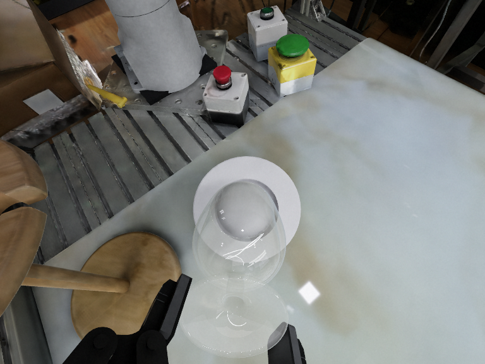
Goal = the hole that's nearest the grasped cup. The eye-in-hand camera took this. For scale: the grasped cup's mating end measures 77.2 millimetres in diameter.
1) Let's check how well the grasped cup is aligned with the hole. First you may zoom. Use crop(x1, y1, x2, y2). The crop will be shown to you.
crop(170, 100, 430, 360)
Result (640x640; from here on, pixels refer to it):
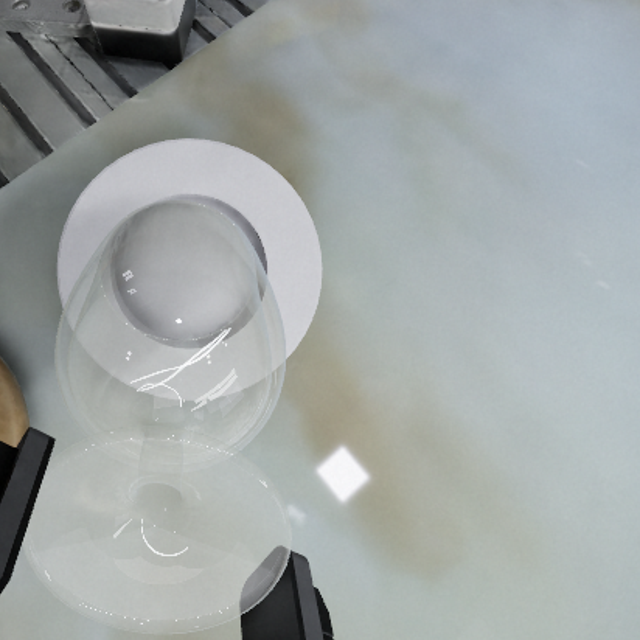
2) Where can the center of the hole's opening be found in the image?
(188, 272)
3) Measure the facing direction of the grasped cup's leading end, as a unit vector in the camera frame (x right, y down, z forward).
[0.04, -0.34, 0.94]
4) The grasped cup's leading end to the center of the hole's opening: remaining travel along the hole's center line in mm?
Hard to tell from nearly end-on: about 15 to 47 mm. A side view would settle it.
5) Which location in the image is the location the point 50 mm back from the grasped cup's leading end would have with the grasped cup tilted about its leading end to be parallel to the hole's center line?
(174, 301)
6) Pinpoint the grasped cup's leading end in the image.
(177, 273)
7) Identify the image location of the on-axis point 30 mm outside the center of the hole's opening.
(188, 285)
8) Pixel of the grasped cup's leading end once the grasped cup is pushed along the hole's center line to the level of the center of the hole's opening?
(178, 260)
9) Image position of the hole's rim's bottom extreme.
(188, 348)
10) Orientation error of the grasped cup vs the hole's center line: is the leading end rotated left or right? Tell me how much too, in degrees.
Right, 0.8 deg
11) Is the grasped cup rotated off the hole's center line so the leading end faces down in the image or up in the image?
Up
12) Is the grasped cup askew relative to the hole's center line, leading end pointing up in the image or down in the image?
Up
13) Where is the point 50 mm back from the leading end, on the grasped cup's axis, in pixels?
(172, 334)
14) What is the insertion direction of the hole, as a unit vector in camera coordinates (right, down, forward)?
[0.02, -0.08, 1.00]
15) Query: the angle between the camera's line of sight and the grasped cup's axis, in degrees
27.2 deg
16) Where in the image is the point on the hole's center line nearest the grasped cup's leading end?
(188, 287)
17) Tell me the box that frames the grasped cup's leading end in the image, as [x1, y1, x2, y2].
[98, 198, 257, 341]
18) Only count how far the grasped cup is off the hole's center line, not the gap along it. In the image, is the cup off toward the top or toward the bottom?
Top
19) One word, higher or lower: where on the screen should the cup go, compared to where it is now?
lower
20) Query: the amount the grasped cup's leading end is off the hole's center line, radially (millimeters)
8.1 mm
